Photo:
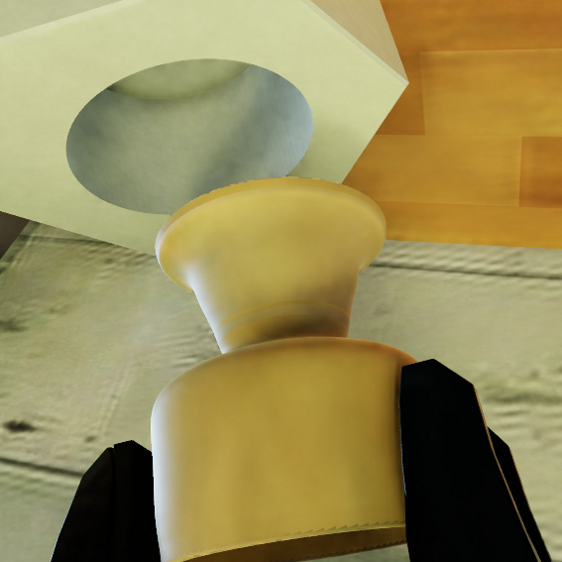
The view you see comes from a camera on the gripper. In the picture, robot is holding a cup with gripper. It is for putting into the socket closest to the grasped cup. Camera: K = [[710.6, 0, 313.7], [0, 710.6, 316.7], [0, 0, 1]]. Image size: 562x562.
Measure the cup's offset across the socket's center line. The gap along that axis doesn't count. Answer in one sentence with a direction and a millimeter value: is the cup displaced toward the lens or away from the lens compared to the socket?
It is displaced 1.4 mm toward the lens.
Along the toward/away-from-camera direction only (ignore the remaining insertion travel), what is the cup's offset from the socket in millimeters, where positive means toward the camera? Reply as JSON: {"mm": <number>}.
{"mm": 1.4}
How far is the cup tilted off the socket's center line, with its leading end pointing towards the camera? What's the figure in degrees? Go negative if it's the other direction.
-1.0
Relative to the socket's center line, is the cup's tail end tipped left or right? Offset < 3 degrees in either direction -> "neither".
Left
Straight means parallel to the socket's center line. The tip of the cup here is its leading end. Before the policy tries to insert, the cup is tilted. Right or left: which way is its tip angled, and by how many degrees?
Right, 5.8 degrees
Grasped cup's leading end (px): [272, 241]
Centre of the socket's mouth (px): [194, 148]
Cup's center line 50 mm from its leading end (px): [306, 514]
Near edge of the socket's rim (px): [169, 62]
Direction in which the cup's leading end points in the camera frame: [-0.13, -0.91, 0.38]
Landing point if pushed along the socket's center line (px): [245, 133]
